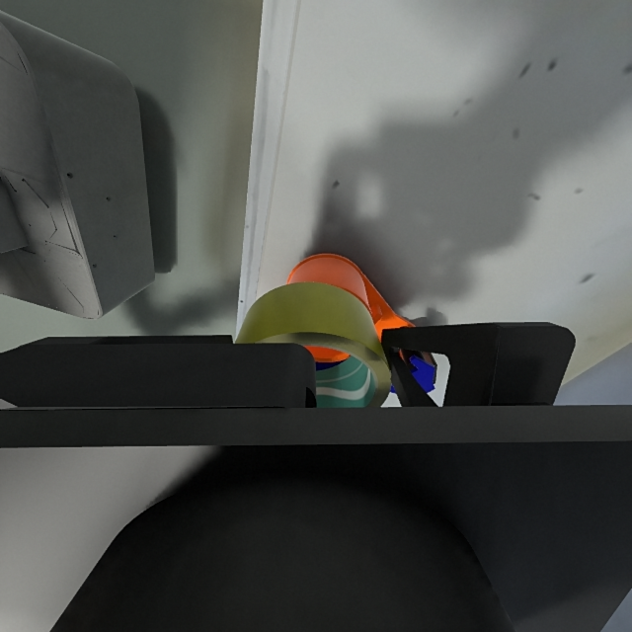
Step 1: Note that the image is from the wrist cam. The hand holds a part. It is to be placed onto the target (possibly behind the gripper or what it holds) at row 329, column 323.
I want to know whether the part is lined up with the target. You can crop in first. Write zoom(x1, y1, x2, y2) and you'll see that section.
zoom(170, 250, 410, 490)
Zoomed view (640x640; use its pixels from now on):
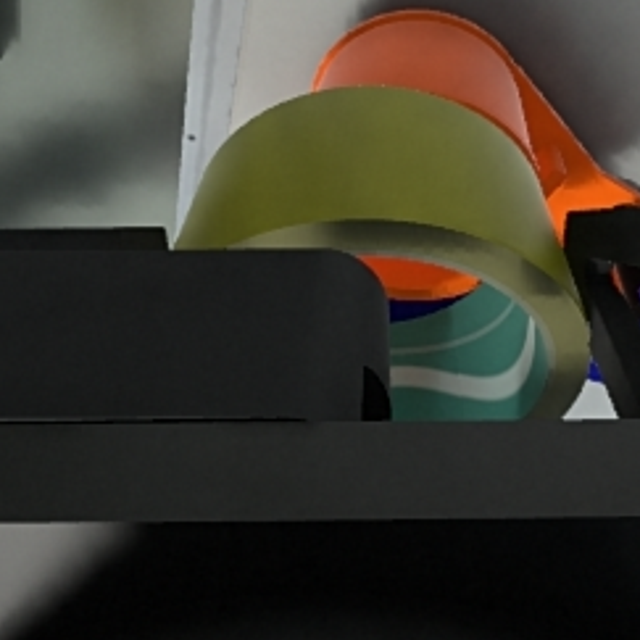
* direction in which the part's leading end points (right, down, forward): [-0.01, -0.61, 0.79]
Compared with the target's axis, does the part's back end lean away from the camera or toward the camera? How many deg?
away, 1.3°
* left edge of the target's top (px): (278, 197)
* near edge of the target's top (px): (425, 96)
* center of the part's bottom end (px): (370, 236)
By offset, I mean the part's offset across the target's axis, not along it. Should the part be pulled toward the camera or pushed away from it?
pulled
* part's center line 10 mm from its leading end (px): (370, 262)
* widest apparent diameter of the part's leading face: 347 px
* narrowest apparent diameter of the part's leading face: 258 px
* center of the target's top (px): (408, 212)
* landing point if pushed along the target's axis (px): (373, 218)
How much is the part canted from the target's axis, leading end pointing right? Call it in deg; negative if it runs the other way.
-5.4
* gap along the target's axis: 7.4 mm
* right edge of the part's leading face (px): (538, 245)
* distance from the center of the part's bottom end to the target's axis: 10.4 mm
